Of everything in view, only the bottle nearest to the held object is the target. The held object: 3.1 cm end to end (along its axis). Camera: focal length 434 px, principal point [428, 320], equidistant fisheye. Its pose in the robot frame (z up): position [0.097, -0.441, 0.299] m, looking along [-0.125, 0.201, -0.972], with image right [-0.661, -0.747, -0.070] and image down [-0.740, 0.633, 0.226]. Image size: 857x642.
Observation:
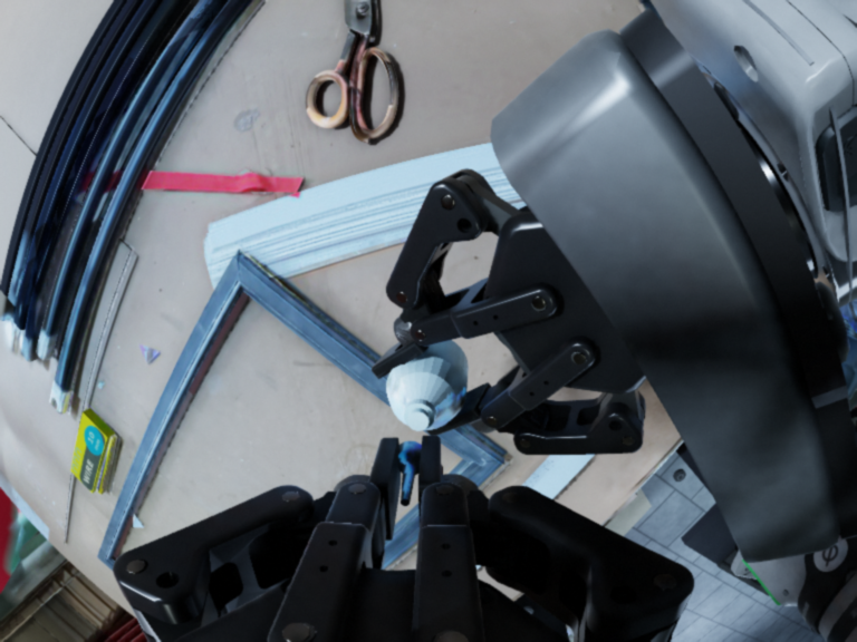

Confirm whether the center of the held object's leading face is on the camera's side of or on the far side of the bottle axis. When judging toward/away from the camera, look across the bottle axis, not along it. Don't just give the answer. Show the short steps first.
Leading end at [411, 455], bottle at [418, 421]
Gap along the axis ≈ 16.5 mm
Pushed straight on, it lands at [415, 435]
Its miss has a component of 14.5 px away from the camera
Scale that way ≈ 2.1 px/mm
Offset = 14.5 / 2.1 = 6.9 mm
Final answer: Far side

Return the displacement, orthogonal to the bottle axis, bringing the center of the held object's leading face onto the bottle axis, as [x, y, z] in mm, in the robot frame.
[4.3, -5.4, 0.0]

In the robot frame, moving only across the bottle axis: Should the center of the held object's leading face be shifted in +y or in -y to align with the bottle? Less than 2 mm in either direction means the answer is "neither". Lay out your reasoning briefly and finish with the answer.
Move right ≈ -0.1 mm, along [-0.79, -0.61, 0.00]
Move away from the camera ≈ -6.9 mm, along [-0.61, 0.79, 0.00]
y: -0.1 × -0.61 + -6.9 × 0.79 = -5.4 mm
Final answer: -y

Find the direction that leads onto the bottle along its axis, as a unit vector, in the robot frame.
[0.00, 0.00, -1.00]

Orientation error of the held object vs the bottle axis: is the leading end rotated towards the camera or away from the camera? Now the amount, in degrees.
3° away

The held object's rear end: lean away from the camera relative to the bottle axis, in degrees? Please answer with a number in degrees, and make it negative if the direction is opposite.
-3
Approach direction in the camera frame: [0.07, -0.23, 0.97]
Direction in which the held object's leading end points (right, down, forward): [0.04, -0.19, 0.98]
